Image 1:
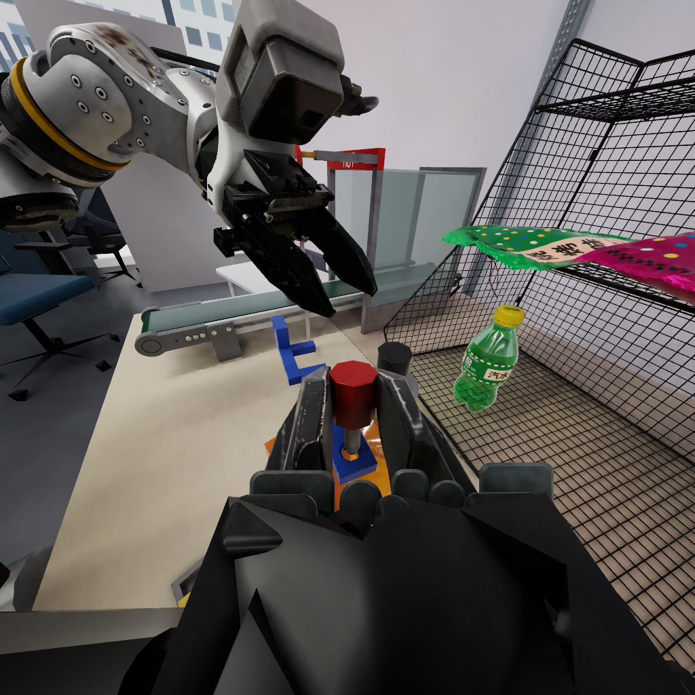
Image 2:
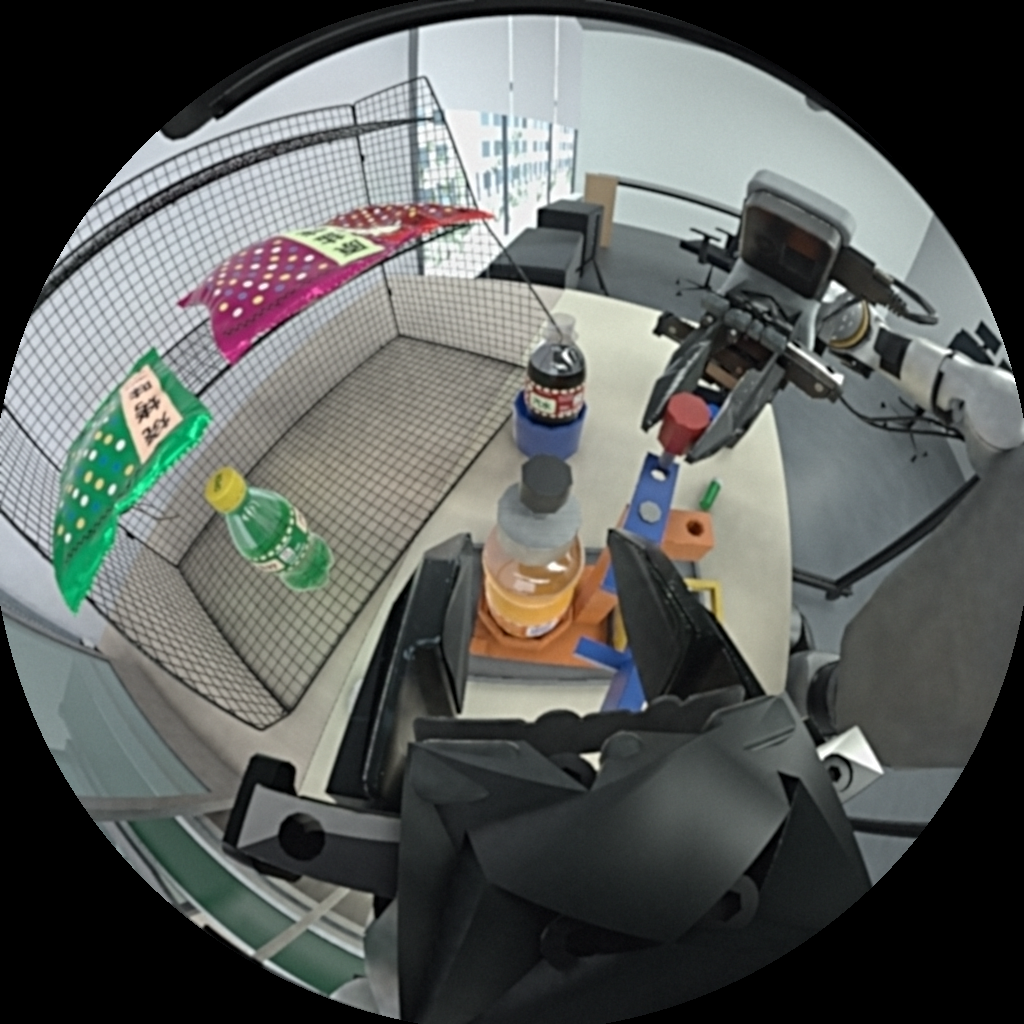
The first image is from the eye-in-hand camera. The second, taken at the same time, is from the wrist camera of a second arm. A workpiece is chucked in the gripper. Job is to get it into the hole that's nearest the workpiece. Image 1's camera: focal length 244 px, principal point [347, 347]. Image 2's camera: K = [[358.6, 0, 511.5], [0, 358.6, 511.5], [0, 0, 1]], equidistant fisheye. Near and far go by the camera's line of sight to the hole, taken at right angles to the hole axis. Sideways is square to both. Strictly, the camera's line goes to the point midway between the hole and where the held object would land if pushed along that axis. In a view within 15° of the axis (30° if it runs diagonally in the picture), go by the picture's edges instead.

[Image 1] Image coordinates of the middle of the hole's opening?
[350, 450]
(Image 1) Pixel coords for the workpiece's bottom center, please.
[351, 451]
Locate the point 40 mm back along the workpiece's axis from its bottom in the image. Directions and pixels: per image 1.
[353, 376]
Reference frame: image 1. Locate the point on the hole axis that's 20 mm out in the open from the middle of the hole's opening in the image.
[352, 423]
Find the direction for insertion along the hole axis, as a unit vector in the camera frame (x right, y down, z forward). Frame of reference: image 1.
[-0.03, 0.81, 0.58]
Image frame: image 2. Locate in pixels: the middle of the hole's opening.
[660, 471]
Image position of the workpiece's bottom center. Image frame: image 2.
[663, 465]
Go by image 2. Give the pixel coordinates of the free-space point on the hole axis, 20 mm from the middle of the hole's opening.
[674, 444]
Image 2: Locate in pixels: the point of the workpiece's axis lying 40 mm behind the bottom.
[688, 413]
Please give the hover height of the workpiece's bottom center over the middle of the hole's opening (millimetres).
2.7 mm
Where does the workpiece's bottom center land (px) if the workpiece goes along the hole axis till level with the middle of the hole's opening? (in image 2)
[662, 468]
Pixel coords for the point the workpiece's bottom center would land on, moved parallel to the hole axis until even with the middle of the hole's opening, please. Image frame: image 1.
[351, 455]
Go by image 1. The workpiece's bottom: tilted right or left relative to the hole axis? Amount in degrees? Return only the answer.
Right, 2°
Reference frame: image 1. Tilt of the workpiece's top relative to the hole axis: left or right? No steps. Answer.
Left
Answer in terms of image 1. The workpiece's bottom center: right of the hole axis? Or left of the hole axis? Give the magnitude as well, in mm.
Right, 0.6 mm
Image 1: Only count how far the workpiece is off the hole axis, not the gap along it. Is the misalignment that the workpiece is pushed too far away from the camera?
No
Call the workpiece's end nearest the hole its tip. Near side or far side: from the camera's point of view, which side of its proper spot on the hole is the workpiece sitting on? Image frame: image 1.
Near side
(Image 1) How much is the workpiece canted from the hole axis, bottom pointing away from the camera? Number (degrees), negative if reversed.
-9
